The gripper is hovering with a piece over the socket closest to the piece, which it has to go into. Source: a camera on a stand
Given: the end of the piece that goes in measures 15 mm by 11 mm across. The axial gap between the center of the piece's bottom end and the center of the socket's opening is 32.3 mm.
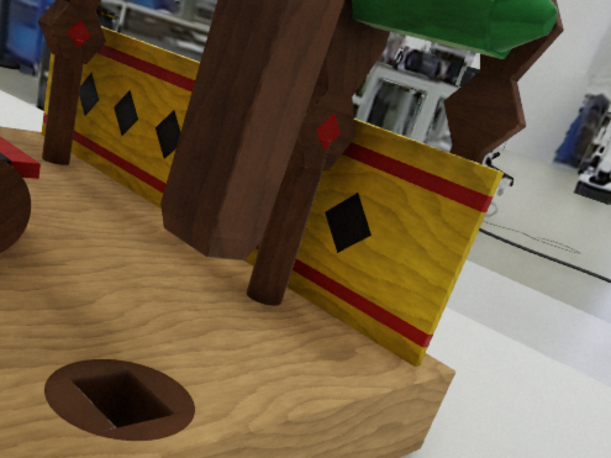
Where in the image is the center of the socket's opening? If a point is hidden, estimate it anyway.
(122, 396)
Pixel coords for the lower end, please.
(203, 244)
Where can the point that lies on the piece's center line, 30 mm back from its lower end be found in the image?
(261, 61)
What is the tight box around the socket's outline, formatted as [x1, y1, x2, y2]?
[73, 371, 172, 425]
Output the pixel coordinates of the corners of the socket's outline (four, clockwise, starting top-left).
(73, 379), (127, 371), (172, 413), (116, 425)
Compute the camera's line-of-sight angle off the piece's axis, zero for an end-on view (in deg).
76°
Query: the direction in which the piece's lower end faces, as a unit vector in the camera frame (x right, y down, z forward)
[-0.33, 0.87, 0.36]
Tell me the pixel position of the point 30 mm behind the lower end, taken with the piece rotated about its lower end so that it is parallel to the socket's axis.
(249, 57)
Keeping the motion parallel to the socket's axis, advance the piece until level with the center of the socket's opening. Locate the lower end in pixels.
(164, 403)
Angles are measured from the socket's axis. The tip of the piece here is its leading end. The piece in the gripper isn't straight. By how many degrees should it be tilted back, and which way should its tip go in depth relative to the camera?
3°, tip away from the camera
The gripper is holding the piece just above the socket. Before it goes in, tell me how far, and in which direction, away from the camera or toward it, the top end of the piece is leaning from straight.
3 degrees, away from the camera
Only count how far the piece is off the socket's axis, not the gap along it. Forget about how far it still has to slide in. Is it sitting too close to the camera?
No
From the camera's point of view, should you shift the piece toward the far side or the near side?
The near side
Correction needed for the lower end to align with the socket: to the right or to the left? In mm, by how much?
Left, 8.0 mm
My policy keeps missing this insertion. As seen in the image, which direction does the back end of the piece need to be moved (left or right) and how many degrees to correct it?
Left, 4 degrees
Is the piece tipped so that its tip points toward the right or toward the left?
Its tip points toward the left.
